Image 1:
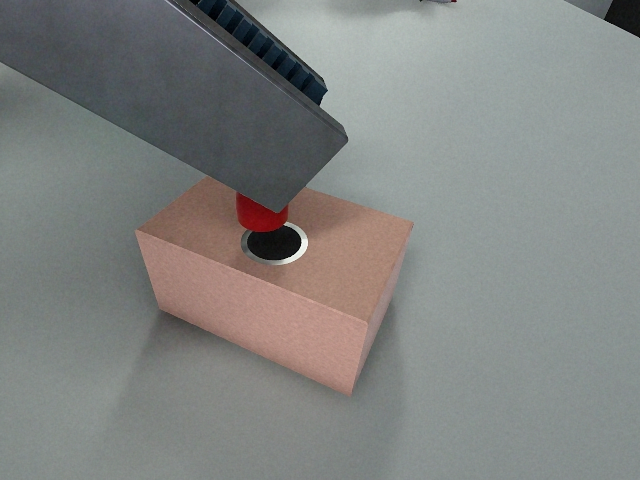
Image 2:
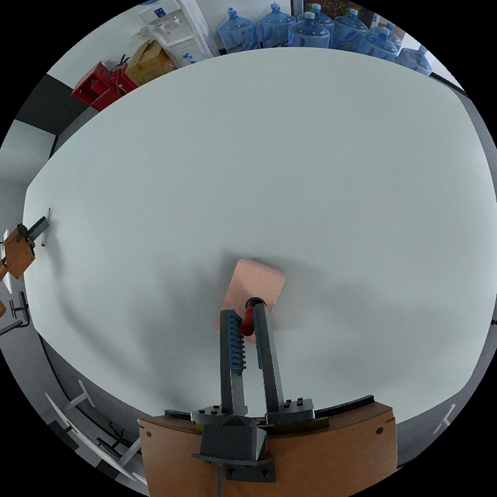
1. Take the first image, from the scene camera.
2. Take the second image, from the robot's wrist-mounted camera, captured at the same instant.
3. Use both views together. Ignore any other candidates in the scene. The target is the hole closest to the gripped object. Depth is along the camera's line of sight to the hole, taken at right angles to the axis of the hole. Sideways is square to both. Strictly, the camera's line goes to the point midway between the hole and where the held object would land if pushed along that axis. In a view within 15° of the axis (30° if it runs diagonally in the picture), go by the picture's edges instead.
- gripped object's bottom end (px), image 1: [263, 215]
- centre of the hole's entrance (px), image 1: [274, 241]
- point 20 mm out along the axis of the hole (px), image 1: [273, 182]
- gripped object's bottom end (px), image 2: [253, 313]
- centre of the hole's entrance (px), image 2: [255, 307]
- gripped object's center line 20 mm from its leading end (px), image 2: [249, 323]
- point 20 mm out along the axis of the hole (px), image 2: [252, 315]
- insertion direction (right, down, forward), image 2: [0.18, -0.02, 0.98]
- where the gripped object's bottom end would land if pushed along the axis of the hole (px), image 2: [254, 310]
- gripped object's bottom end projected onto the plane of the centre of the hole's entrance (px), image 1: [263, 237]
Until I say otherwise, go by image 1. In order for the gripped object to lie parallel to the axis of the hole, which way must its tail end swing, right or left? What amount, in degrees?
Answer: 1 degree right
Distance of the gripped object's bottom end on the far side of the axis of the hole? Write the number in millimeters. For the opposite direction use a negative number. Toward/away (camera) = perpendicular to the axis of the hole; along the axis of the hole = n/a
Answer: +1.9
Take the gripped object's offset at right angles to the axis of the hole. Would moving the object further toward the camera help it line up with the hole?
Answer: Yes
